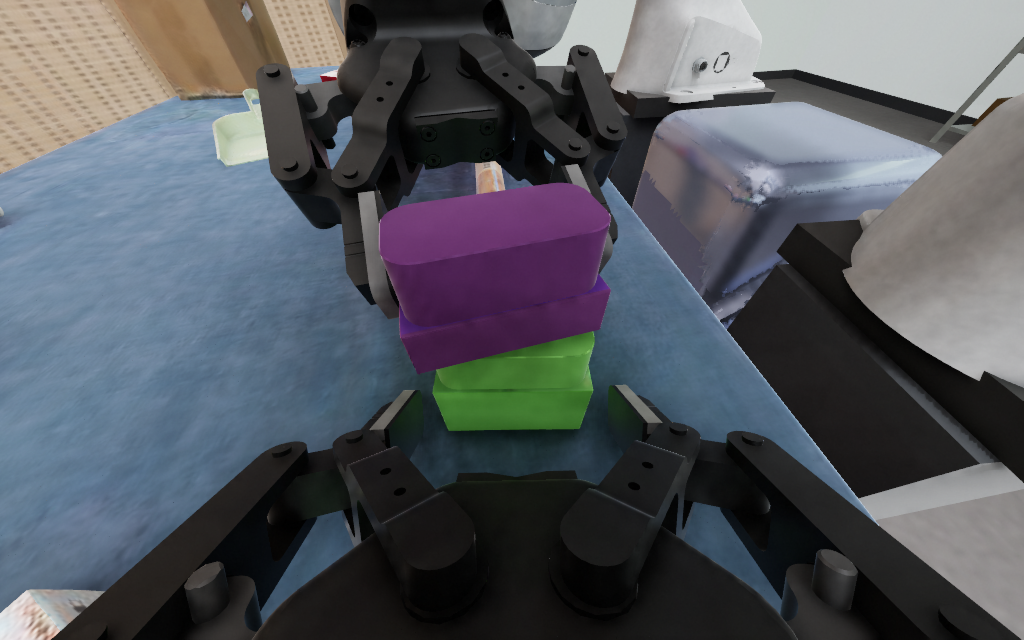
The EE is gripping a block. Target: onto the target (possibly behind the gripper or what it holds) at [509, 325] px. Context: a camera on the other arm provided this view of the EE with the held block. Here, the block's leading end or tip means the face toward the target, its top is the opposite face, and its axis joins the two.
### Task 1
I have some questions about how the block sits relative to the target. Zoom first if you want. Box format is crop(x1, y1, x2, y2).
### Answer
crop(330, 130, 670, 470)
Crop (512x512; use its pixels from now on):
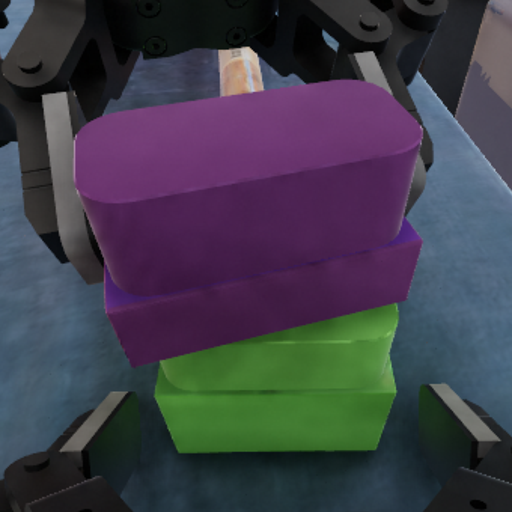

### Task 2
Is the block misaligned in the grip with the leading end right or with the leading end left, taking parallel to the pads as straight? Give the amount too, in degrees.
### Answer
0°

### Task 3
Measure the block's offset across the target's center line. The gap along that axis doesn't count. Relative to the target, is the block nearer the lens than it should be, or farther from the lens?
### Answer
Farther

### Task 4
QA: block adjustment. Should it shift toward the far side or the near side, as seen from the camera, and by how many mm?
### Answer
Near side, 1 mm

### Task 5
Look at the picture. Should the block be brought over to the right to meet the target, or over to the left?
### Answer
right

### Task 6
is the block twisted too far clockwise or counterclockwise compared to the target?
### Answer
counterclockwise

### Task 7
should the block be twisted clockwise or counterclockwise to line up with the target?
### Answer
clockwise

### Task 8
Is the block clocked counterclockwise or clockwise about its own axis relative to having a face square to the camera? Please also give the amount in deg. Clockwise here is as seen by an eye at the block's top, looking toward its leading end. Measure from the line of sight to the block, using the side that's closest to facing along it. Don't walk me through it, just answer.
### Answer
12° counterclockwise
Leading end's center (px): [259, 284]
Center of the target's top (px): [270, 294]
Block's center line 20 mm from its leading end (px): [255, 221]
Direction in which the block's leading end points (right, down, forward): [0.02, 0.68, 0.73]
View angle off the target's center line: 41°
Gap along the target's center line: 3 mm
